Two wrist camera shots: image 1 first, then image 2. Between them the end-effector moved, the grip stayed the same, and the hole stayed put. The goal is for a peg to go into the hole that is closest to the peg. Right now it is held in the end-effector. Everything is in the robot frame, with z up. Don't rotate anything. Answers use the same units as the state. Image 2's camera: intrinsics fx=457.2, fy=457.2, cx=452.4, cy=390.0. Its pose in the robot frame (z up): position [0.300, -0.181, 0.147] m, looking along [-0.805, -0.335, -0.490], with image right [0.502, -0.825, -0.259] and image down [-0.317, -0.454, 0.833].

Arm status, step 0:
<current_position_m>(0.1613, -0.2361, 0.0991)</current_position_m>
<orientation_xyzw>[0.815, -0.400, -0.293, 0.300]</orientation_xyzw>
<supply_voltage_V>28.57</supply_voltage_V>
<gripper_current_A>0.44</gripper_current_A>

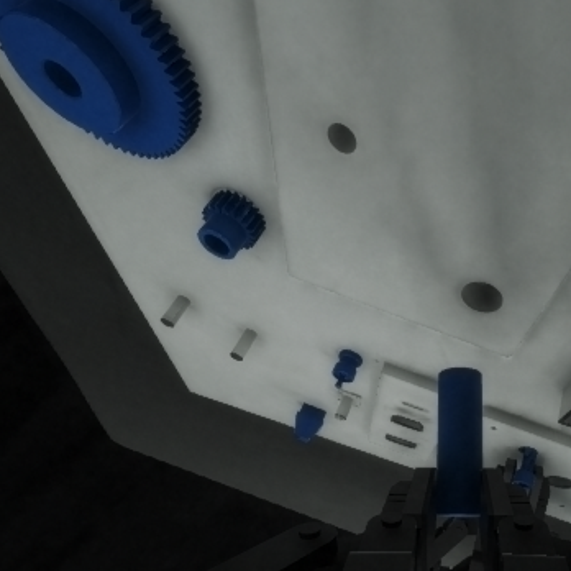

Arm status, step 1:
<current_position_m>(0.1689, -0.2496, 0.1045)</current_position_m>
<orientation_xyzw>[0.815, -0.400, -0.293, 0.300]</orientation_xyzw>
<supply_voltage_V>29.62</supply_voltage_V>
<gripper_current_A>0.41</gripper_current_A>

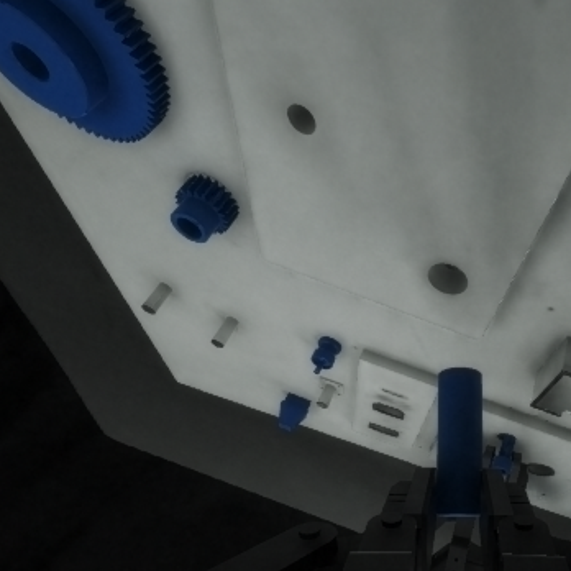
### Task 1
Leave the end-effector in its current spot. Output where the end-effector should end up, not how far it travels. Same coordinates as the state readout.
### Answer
(0.1689, -0.2496, 0.1045)
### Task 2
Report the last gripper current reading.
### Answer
0.41 A
